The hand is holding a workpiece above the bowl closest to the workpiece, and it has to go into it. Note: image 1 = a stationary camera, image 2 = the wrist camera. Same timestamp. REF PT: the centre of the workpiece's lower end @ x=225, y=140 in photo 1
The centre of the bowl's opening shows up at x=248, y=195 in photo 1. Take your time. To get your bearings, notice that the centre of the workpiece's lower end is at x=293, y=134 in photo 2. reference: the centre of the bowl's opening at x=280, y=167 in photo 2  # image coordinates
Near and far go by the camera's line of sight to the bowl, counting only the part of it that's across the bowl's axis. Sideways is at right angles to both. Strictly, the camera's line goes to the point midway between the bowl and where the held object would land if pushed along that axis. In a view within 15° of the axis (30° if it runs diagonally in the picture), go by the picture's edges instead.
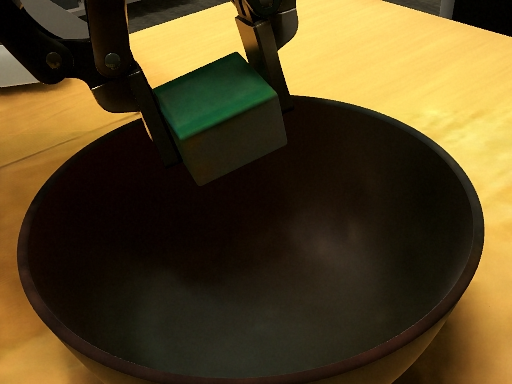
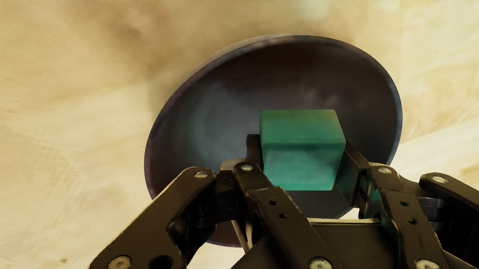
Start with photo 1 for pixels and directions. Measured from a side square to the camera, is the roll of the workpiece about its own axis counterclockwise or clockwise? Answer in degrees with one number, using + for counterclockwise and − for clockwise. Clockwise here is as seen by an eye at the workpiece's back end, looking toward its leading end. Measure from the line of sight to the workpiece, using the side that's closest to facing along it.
12.1
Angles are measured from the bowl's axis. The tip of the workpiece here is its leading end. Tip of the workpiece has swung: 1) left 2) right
2
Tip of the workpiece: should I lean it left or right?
Left.
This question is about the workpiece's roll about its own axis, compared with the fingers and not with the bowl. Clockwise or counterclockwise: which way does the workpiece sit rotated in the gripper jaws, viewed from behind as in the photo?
Counterclockwise
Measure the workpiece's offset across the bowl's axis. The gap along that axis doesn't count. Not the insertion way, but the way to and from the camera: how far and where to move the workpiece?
29.9 mm closer to the camera
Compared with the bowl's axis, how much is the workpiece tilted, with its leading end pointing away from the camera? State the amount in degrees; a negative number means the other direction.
9.8
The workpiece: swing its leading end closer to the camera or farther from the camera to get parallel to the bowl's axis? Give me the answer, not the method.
closer
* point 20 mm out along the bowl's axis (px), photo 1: x=244, y=151
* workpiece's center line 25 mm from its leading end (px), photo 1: x=210, y=92
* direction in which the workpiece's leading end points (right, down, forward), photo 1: [0.20, 0.67, 0.72]
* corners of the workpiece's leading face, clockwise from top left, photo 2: x=260, y=108, x=335, y=108, x=322, y=157, x=257, y=157
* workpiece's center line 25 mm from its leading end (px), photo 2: x=299, y=167
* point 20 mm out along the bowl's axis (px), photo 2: x=290, y=189
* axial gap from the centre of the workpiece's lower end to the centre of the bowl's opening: 6.9 mm
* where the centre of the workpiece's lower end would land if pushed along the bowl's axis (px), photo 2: x=289, y=127
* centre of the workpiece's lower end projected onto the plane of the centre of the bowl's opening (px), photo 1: x=227, y=155
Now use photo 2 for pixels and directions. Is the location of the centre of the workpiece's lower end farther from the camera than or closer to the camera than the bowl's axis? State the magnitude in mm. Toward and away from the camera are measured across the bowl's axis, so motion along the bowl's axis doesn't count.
closer, 26.0 mm
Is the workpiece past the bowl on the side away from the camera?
No
